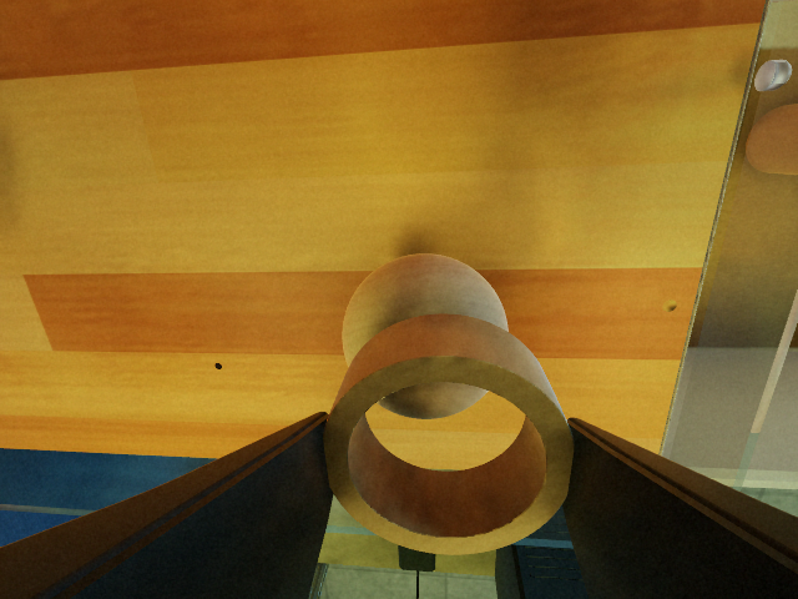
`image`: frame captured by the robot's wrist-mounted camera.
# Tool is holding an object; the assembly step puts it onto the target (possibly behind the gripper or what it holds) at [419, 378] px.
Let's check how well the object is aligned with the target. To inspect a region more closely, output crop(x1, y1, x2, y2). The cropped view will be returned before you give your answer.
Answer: crop(240, 210, 590, 560)
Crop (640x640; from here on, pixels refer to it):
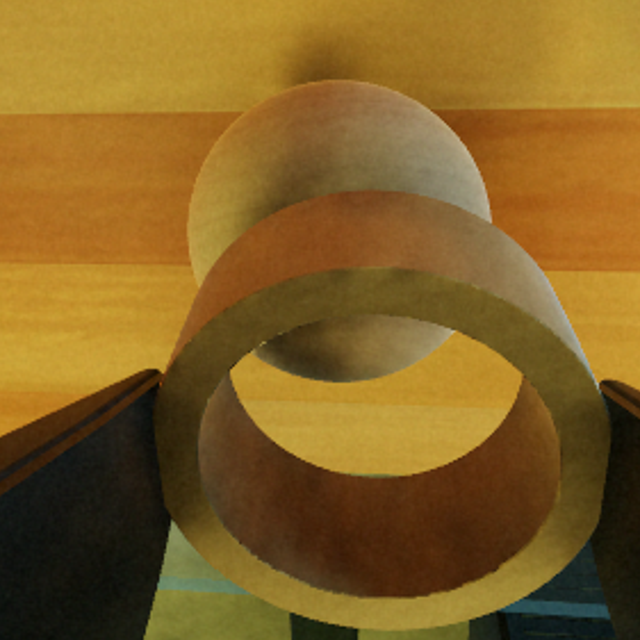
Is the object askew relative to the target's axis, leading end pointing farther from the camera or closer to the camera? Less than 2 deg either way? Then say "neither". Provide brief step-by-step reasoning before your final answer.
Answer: If it were straight, the object would be seen about 36° from end-on
It's seen about 37° from end-on
Its rear end leans 37 - 36 = 1° farther from the camera, so its leading end points closer to the camera
=> neither
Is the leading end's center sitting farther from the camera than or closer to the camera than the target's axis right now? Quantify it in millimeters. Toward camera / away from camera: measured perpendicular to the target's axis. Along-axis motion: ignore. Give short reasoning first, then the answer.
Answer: Leading end at [372, 362], target at [328, 307]
Gap along the axis ≈ 3.5 mm
Pushed straight on, it lands at [372, 343]
Its miss has a component of 32.8 px farther from the camera
Scale that way ≈ 7.58 px/mm
Offset = 32.8 / 7.58 = 4.3 mm
=> farther, 4.3 mm
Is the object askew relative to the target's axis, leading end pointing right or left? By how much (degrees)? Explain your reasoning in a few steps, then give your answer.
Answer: Leading end at [372, 362]
10 mm back along its center line: [373, 427]
If it were straight, that would be at [372, 426]
The difference has a component of 1.5 px right
At about 10.51 px/mm, that's 1.5 / 10.51 = 0.1 mm
Its rear end leans asin(0.1 / 10) = 1° that way, so its leading end points left
=> left, 1 deg
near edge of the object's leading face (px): [385, 189]
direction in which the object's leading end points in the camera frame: [0.09, -0.36, 0.93]
